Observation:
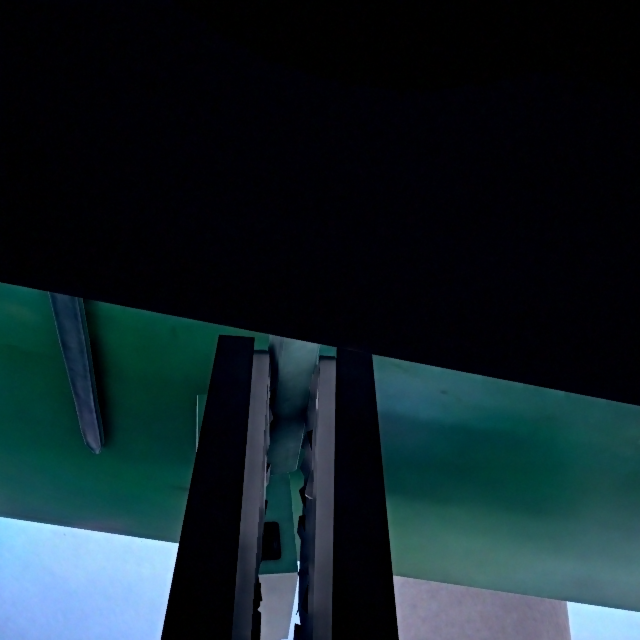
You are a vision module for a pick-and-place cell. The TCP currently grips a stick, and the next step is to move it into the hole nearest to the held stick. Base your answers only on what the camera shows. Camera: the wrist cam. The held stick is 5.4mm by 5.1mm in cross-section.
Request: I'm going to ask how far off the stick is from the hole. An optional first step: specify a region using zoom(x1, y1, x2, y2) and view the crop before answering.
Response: zoom(90, 300, 430, 640)
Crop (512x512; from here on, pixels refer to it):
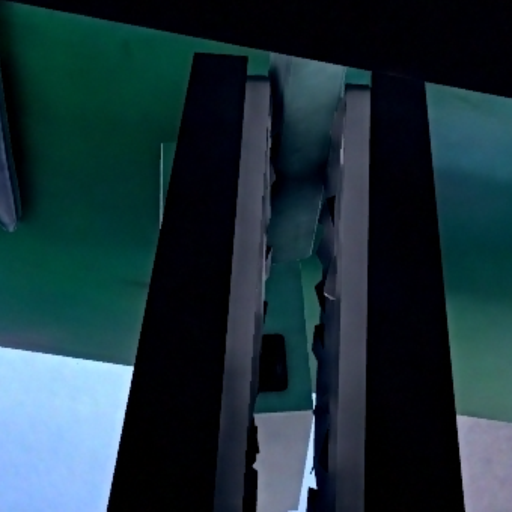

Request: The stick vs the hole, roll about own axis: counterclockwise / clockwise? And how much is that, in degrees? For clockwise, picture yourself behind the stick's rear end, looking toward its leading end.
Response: 9.4 degrees counterclockwise

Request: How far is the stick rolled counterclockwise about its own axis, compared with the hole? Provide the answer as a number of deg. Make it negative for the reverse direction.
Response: 9.4

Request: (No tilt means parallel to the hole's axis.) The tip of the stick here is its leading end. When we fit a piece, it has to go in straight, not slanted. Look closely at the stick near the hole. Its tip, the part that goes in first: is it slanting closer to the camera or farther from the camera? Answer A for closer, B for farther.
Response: B

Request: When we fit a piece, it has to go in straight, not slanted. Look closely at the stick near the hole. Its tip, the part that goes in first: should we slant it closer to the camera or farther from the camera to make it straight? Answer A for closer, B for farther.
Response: A

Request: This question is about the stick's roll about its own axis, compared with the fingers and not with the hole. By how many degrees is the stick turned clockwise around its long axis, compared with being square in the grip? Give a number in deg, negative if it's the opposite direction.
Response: -15.4

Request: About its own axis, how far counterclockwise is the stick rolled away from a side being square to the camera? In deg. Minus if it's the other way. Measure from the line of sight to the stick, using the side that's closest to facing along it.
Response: 20.3

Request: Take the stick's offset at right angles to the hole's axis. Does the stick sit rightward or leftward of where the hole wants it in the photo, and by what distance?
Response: Rightward, 1.6 mm

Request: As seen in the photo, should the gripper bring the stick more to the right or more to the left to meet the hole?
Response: It should bring it more to the left.

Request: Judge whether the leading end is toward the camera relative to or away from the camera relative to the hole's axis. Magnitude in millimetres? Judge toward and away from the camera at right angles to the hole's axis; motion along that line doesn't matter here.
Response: 0.6 mm toward

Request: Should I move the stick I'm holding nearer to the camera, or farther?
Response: I should move it farther.

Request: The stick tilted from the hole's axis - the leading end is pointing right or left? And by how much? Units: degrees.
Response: 1.3 degrees left
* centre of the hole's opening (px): (256, 363)
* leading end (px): (281, 239)
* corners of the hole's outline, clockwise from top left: (232, 341), (279, 338), (282, 385), (234, 388)
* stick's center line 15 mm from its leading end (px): (293, 158)
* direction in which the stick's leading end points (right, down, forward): [-0.12, 0.64, 0.76]
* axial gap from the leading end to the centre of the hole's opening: 27.7 mm
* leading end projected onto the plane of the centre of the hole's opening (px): (269, 368)
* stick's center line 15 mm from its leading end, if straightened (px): (290, 148)
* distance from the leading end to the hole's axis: 1.7 mm
